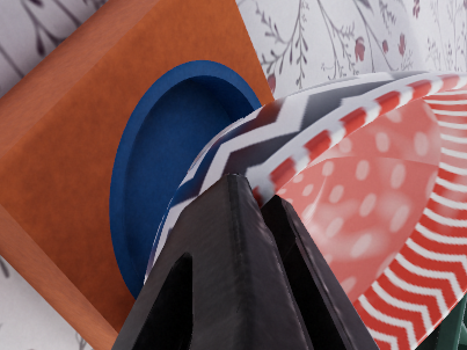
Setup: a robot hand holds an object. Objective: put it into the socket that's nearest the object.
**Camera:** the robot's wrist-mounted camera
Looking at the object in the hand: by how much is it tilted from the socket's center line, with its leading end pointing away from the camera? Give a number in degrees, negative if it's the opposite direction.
13
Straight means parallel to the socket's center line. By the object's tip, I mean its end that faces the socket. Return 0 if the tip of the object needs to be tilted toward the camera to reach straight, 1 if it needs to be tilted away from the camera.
0
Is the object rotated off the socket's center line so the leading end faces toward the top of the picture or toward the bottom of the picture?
up
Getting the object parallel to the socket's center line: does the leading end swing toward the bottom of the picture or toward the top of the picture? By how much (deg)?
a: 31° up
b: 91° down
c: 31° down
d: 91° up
c
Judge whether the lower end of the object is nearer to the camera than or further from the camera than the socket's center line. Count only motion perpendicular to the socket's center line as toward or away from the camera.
further
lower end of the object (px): [249, 180]
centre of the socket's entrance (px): [209, 194]
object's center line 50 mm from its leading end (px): [358, 290]
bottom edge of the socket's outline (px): [197, 311]
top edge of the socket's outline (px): [220, 78]
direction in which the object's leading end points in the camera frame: [-0.53, -0.56, 0.63]
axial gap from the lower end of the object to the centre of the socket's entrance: 13.8 mm
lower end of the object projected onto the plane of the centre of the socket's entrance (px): [213, 177]
